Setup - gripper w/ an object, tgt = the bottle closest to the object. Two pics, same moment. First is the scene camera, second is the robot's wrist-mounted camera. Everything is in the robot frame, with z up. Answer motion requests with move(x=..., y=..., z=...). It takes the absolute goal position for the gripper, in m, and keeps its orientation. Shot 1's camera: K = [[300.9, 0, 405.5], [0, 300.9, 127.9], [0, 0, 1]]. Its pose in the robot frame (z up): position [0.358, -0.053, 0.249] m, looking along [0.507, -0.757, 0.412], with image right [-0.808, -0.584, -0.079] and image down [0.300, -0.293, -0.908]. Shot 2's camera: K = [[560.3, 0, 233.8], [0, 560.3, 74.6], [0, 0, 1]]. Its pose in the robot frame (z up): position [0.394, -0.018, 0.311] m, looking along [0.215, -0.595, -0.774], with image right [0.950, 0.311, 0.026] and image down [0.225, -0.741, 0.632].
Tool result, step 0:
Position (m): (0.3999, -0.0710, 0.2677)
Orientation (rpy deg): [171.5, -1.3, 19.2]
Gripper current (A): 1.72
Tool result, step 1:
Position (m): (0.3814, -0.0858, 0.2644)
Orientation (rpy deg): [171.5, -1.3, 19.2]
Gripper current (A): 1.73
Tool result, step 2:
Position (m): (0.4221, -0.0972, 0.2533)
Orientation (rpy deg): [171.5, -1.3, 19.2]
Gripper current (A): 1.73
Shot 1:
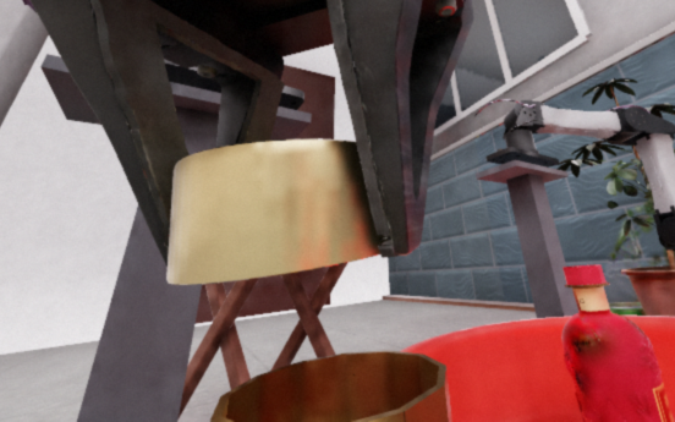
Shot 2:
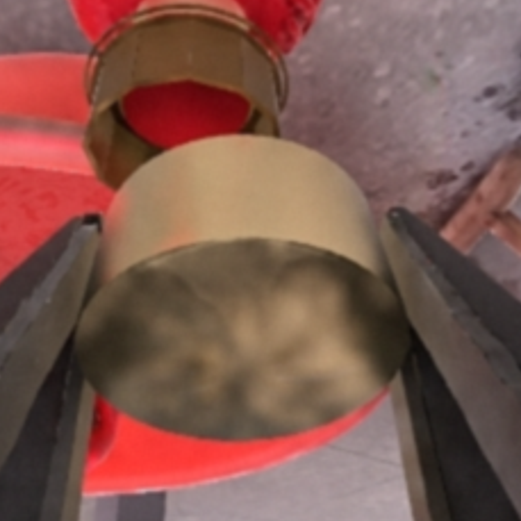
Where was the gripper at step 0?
(0.3999, -0.0710, 0.2677)
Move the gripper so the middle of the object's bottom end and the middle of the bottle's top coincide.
move(x=0.4122, y=-0.1009, z=0.2313)
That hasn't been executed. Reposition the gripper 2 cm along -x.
move(x=0.4021, y=-0.0972, z=0.2533)
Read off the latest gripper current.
1.73 A
